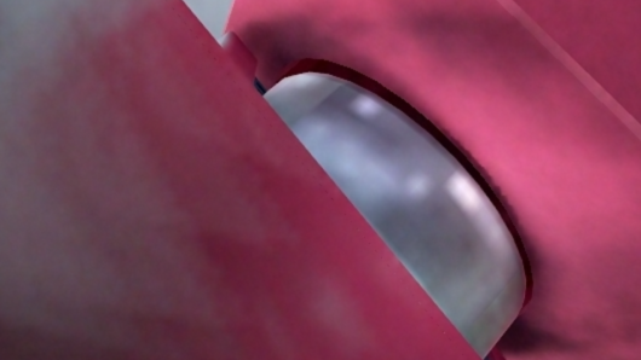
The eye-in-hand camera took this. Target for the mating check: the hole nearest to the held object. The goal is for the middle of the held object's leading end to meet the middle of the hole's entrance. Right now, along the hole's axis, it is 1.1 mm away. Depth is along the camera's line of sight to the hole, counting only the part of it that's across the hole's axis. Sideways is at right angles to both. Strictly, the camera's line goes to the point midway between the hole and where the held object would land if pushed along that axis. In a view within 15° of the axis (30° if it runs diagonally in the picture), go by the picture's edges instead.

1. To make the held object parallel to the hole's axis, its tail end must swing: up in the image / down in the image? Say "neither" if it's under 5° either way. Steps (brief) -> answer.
Leading end at (399, 196)
10 mm back along its center line: (350, 245)
If it were straight, that would be at (349, 244)
The difference has a component of 1.4 px down in the image
At about 7.58 px/mm, that's 1.4 / 7.58 = 0.2 mm
Its tail end leans asin(0.2 / 10) = 1° that way, so its leading end points up in the image
So: neither
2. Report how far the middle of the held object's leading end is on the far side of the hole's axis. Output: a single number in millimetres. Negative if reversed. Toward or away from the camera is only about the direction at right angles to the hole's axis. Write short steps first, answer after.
Leading end at (399, 196), hole at (396, 194)
Gap along the axis ≈ 1.1 mm
Pushed straight in, it lands at (404, 190)
Its miss has a component of 8.7 px toward the camera
Scale that way ≈ 2.9 px/mm
Offset = 8.7 / 2.9 = 3.0 mm
So: -3.0
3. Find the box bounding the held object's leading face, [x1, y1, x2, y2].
[279, 67, 531, 315]
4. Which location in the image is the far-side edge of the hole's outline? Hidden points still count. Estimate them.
(354, 236)
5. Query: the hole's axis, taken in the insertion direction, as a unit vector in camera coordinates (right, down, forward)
[0.66, -0.62, 0.43]
